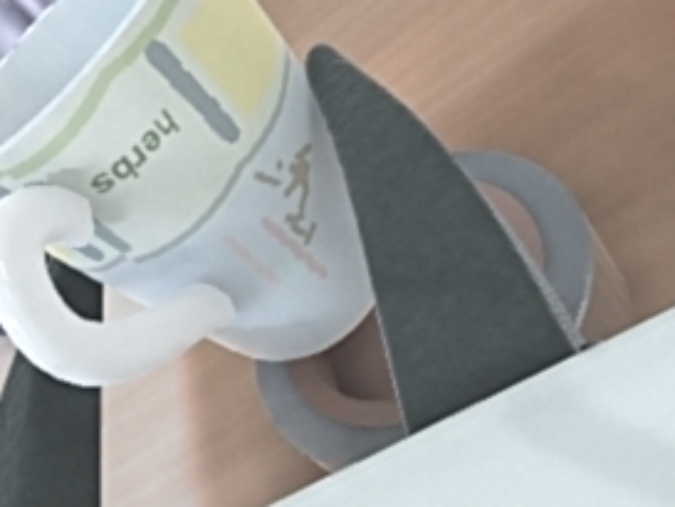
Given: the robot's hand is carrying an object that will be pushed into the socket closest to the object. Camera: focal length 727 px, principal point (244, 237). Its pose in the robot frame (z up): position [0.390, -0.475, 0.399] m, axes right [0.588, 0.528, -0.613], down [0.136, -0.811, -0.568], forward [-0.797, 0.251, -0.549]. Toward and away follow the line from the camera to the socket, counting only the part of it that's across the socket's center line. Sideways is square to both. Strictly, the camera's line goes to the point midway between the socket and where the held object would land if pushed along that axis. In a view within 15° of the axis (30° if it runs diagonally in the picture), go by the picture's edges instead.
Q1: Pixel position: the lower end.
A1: (316, 281)

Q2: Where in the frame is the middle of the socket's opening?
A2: (399, 291)

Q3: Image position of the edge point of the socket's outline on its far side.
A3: (344, 241)

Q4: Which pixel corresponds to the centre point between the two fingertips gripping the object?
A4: (194, 146)

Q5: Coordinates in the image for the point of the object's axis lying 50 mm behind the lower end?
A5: (186, 160)

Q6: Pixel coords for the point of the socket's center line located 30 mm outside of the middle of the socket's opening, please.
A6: (331, 219)

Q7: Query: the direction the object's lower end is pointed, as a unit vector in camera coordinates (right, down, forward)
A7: [0.64, 0.57, 0.51]

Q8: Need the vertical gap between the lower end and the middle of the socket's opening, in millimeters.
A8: 4.4 mm

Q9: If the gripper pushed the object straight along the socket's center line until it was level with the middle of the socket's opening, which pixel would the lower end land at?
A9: (326, 290)

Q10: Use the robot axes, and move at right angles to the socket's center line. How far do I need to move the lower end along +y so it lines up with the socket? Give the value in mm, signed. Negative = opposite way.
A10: 4.7

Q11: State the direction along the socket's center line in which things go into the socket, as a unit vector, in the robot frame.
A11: [0.00, 0.00, -1.00]

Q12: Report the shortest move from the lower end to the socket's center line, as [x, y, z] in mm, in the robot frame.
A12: [22.5, 4.7, 0.0]

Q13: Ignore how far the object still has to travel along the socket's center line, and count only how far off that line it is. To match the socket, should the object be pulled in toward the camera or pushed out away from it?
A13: Pulled in

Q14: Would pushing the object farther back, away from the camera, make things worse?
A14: Yes

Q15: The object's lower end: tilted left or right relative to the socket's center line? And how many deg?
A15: Right, 1°

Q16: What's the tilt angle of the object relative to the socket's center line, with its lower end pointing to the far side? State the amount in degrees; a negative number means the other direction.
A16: -2

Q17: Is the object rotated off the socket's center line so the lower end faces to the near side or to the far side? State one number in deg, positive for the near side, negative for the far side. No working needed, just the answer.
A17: 2

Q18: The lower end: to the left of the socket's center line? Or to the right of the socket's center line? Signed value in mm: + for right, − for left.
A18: -12.7

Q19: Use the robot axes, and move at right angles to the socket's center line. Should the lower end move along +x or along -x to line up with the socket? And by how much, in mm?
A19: +x, 22.5 mm

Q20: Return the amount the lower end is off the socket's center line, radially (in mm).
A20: 23.0 mm
